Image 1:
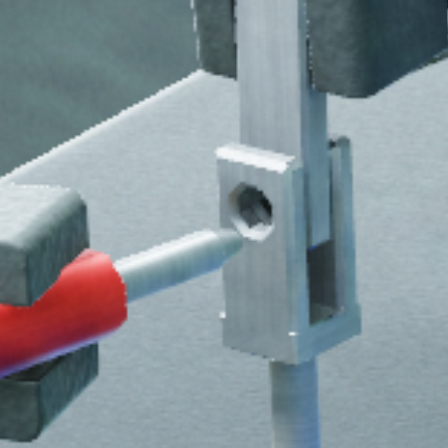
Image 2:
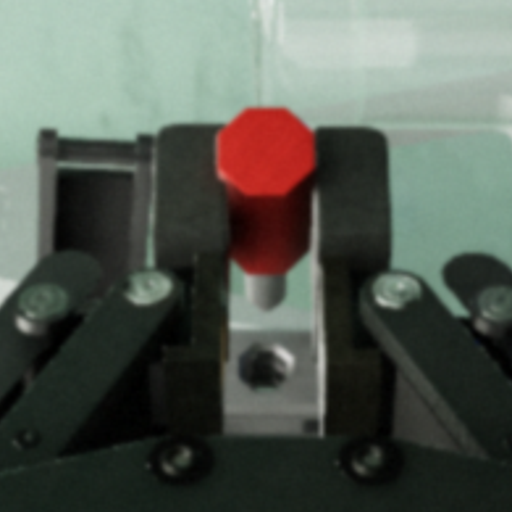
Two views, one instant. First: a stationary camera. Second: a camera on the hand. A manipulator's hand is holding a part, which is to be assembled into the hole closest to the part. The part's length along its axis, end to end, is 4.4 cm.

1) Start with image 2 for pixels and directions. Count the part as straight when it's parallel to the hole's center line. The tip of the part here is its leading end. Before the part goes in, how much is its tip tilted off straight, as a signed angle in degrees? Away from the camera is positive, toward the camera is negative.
+6°
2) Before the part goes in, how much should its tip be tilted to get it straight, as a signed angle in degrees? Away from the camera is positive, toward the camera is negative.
-6°
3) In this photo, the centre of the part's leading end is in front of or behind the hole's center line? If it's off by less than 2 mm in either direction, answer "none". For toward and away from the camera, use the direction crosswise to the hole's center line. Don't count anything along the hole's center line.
Behind
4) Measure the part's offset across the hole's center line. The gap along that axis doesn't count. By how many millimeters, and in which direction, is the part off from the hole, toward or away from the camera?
5 mm away from the camera
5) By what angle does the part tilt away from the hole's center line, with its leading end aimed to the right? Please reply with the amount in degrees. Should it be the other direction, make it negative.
0
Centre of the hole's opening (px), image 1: (251, 211)
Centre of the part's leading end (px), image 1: (236, 240)
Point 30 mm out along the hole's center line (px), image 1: (83, 286)
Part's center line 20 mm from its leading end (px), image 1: (110, 286)
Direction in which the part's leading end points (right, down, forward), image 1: [0.73, -0.27, 0.62]
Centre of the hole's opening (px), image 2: (265, 367)
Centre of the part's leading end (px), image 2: (266, 302)
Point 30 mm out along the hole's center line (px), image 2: (267, 256)
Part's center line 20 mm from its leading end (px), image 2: (266, 240)
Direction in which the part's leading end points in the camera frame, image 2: [0.02, 0.39, 0.92]
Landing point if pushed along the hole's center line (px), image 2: (265, 332)
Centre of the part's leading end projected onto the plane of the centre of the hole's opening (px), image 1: (283, 219)
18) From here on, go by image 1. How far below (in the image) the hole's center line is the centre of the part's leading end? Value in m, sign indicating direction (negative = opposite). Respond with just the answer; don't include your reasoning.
0.002
